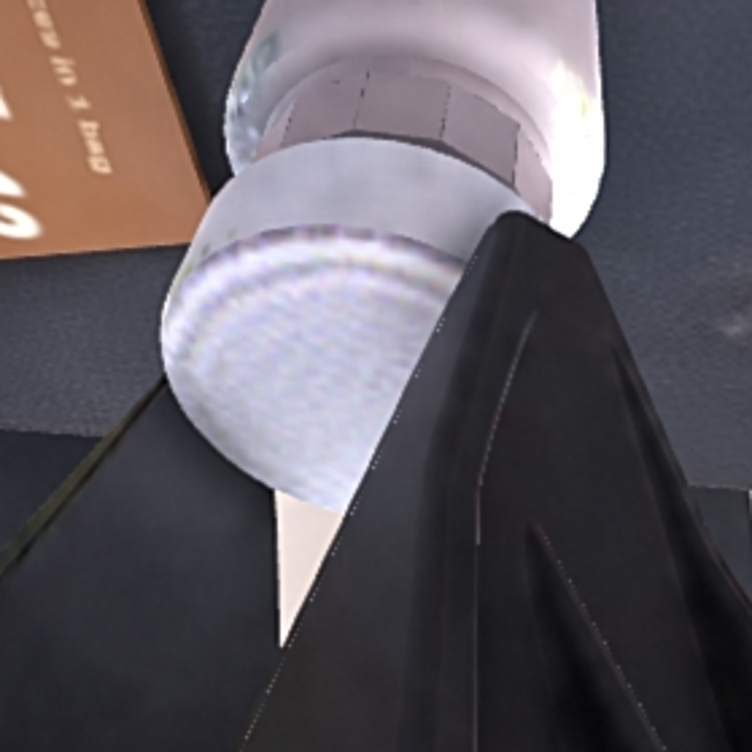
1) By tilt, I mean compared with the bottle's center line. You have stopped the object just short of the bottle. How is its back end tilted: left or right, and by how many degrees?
Left, 2°
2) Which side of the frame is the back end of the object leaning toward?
Left
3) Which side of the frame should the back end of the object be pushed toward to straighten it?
Right
